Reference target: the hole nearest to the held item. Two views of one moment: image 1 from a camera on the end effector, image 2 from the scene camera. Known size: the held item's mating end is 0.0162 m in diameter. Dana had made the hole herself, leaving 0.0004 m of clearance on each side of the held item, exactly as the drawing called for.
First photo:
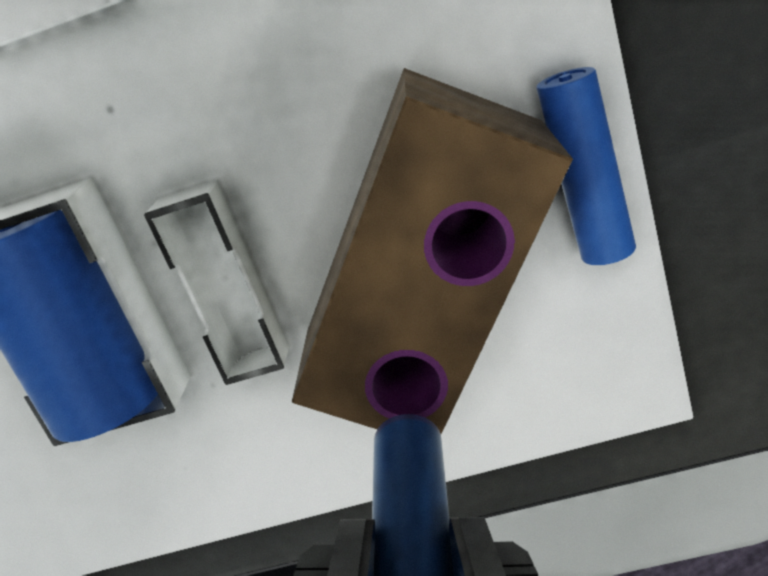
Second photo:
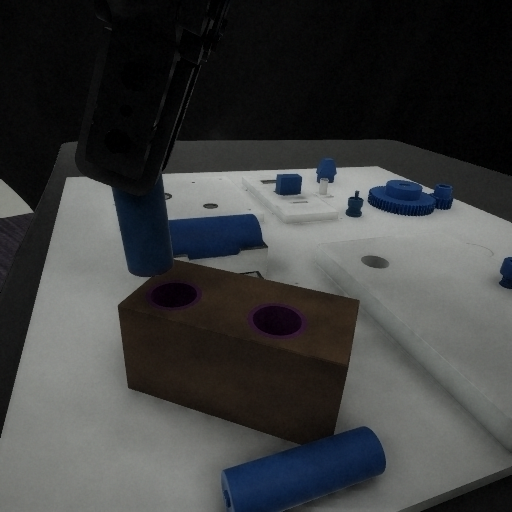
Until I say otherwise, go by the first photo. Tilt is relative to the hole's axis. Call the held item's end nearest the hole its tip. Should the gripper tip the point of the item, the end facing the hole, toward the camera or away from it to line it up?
Away from it
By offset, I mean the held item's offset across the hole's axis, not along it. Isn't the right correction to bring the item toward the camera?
Yes
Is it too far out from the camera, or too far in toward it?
Too far out from the camera, 7.5 mm.
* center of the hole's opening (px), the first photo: (406, 386)
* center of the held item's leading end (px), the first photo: (407, 439)
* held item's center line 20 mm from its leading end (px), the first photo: (410, 500)
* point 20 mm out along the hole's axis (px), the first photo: (407, 433)
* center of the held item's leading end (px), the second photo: (151, 266)
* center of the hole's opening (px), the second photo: (174, 294)
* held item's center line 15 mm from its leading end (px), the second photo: (145, 227)
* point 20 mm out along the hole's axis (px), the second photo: (171, 245)
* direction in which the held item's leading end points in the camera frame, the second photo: [0.01, 0.88, 0.47]
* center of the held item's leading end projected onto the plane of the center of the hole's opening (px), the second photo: (153, 294)
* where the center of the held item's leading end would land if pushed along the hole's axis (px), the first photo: (406, 412)
